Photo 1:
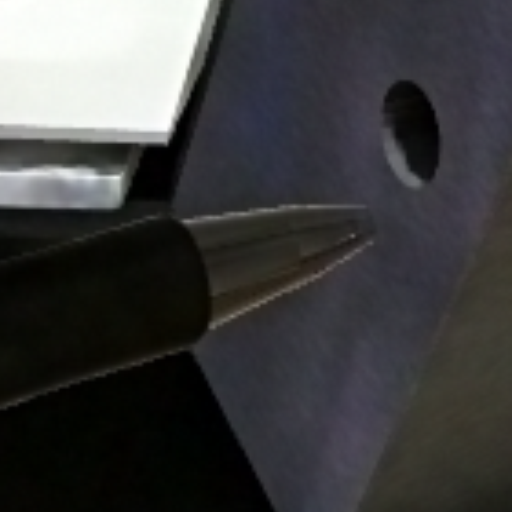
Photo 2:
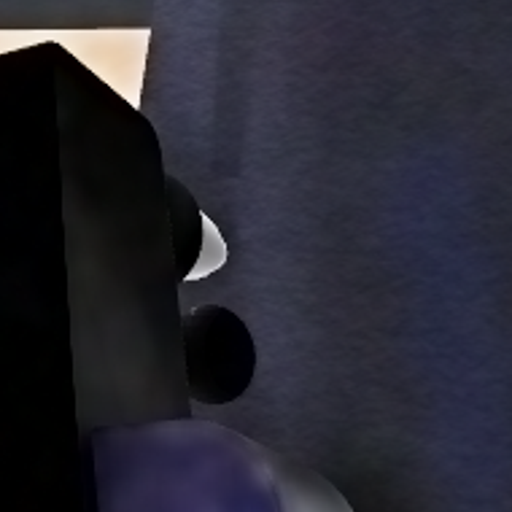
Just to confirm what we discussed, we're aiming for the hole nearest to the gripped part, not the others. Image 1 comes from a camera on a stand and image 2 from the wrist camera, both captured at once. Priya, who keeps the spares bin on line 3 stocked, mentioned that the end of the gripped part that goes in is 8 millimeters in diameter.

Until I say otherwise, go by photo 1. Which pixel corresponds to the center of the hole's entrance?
(409, 134)

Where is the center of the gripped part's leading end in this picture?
(366, 223)

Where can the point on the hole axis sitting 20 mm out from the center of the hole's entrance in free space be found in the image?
(193, 176)

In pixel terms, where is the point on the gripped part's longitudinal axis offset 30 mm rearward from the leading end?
(22, 325)

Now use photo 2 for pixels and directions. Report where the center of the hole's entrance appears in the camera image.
(211, 354)

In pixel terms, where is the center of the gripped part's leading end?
(210, 252)

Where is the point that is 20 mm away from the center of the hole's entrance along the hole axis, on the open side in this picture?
(138, 359)

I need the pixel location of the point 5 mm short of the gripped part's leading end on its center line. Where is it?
(194, 246)

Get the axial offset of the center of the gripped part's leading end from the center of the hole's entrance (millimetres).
1.8 mm

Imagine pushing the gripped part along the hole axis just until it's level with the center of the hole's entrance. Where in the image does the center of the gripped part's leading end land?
(216, 252)

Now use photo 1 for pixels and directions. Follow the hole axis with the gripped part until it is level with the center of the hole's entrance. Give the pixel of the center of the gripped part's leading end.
(383, 219)
